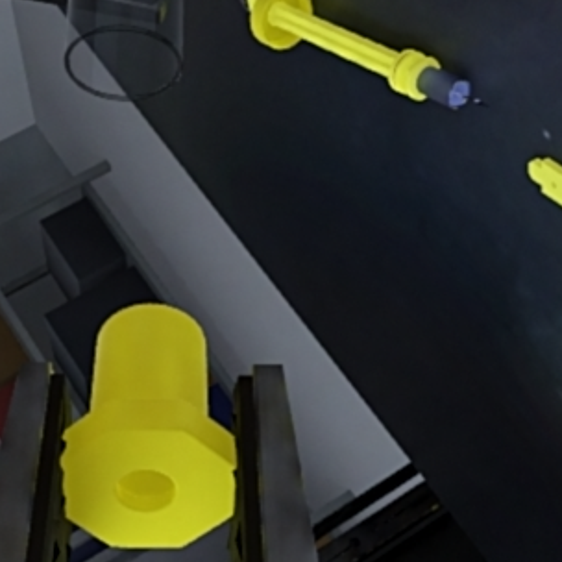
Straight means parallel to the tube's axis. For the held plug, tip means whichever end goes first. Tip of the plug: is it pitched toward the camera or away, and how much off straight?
Away, 24°
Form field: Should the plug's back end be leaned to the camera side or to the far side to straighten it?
The back end should be leaned 24° to the far side.
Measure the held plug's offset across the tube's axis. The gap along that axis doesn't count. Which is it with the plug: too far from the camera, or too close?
Too far from the camera, 9.6 mm.
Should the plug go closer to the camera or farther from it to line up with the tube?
Closer
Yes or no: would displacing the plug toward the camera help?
Yes
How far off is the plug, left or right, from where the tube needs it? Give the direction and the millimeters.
5.8 mm right
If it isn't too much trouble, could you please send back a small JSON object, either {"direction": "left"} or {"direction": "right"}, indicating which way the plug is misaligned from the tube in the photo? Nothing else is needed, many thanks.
{"direction": "right"}
